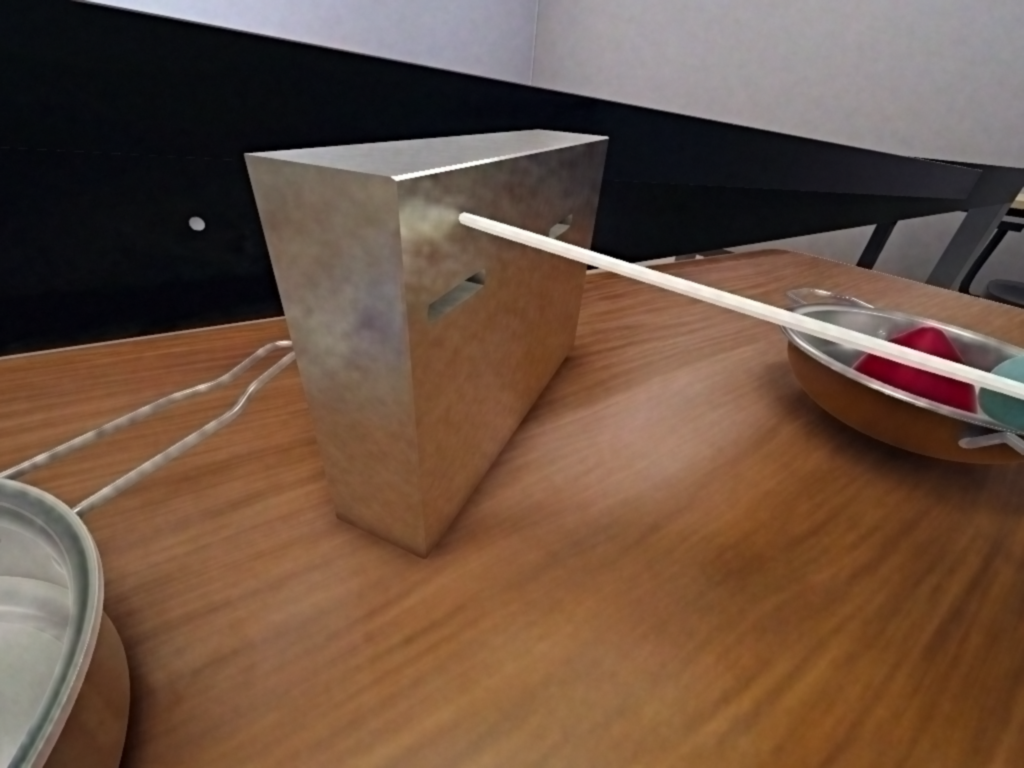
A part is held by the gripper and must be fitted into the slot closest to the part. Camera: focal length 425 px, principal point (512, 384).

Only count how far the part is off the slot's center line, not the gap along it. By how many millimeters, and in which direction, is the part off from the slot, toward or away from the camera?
6.3 mm toward the camera
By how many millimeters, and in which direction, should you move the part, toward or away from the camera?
6.3 mm away from the camera
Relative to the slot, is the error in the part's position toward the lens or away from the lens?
Toward the lens
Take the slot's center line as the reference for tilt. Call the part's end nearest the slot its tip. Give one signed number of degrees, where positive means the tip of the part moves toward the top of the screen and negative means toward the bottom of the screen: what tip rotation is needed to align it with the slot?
-6
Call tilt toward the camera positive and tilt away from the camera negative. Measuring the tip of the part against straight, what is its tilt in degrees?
+11°
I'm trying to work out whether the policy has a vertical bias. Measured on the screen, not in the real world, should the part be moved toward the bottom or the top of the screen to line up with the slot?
Bottom
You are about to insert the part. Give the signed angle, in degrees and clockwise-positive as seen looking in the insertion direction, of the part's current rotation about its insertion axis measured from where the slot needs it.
+19°
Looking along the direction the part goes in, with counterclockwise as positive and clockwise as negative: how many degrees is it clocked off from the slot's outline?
-19°
